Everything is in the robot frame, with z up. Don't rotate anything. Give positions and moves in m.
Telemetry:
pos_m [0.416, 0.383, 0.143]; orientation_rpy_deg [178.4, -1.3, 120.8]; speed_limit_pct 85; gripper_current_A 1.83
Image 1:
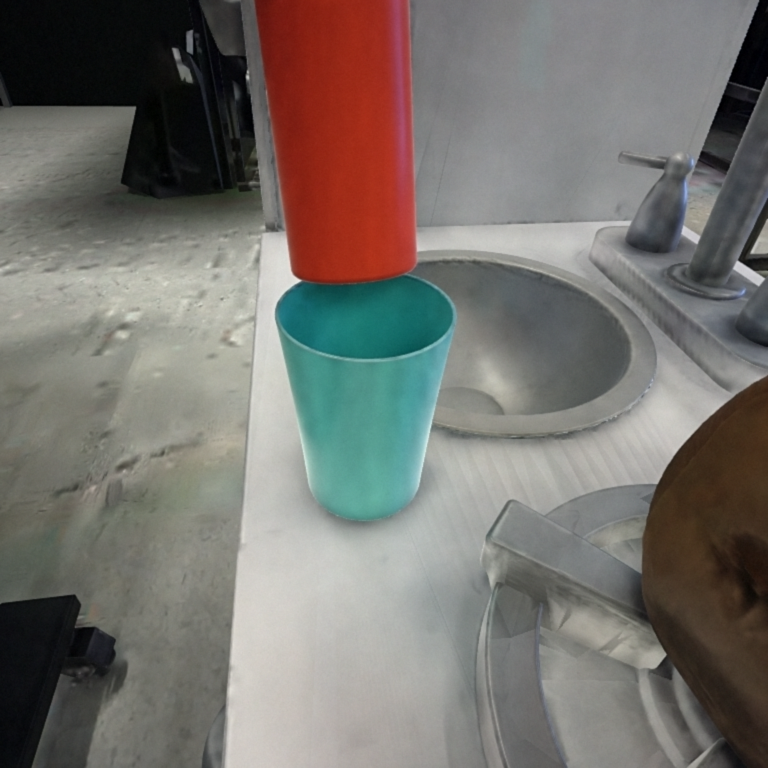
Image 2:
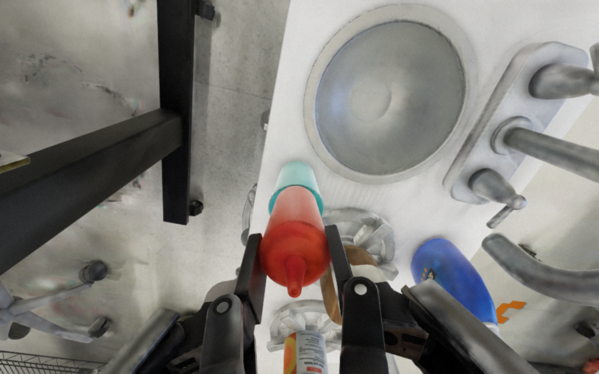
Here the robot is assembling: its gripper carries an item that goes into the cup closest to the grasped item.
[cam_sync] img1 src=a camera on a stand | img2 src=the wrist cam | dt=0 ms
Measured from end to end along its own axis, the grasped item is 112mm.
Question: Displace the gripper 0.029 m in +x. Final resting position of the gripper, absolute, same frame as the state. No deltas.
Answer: [0.445, 0.383, 0.143]
